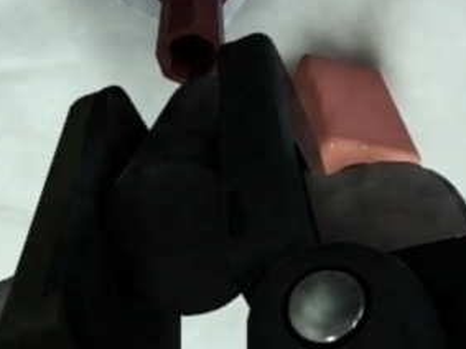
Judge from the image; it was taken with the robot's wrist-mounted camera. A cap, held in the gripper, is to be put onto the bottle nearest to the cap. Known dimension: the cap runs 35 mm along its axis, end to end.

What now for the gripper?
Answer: Tilt the cap's tail end 7.7 deg right and 18.8 deg away from the camera, pivoting on its leading end. Shift the cap 4.2 mm left and 2.2 mm towards the camera. Then guide it straight on.
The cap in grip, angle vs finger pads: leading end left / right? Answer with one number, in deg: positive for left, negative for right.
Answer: -0.1
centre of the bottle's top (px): [190, 57]
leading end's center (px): [216, 126]
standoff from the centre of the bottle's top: 16.8 mm
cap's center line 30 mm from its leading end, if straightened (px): [223, 295]
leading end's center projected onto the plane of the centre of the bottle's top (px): [214, 67]
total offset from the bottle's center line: 4.7 mm
